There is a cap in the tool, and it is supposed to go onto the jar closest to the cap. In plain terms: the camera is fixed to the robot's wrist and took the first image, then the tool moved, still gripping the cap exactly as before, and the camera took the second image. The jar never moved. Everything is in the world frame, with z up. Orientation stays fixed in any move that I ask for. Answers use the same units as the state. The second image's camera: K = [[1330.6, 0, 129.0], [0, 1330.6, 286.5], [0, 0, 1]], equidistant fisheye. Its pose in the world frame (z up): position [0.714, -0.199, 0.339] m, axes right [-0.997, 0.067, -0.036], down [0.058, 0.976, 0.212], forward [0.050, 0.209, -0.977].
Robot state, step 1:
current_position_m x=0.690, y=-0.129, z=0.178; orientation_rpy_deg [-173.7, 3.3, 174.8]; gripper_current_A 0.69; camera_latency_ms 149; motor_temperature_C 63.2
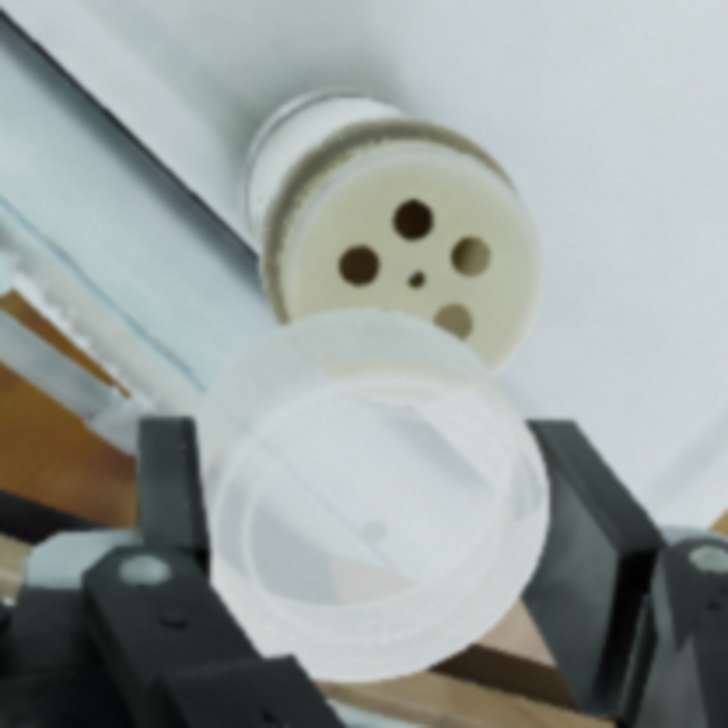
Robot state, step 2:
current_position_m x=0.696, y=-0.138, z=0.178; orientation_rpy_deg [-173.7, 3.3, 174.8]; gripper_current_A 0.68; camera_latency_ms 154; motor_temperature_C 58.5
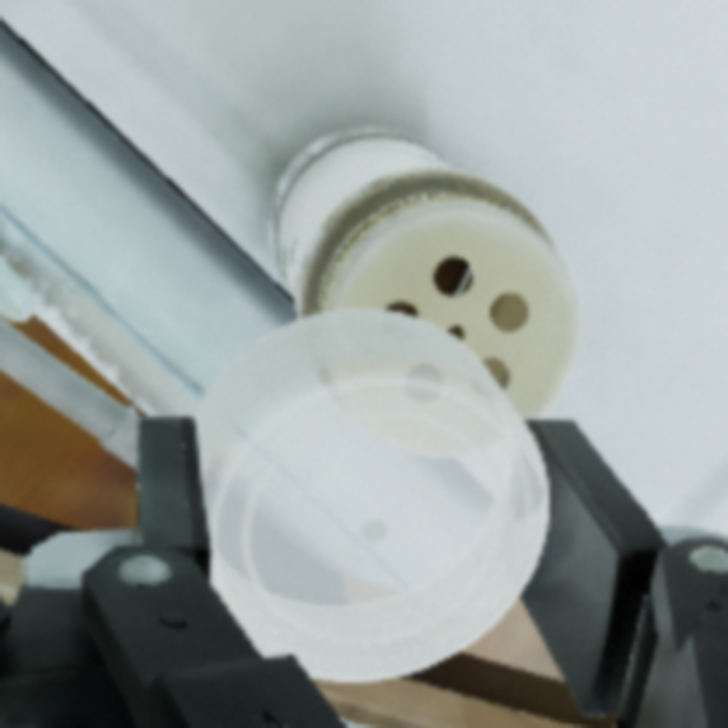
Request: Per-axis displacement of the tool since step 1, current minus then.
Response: x=0.006, y=-0.009, z=0.000
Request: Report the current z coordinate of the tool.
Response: 0.178 m
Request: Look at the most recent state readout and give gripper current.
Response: 0.68 A
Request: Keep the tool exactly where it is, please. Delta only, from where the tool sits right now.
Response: x=0.000, y=0.000, z=0.000
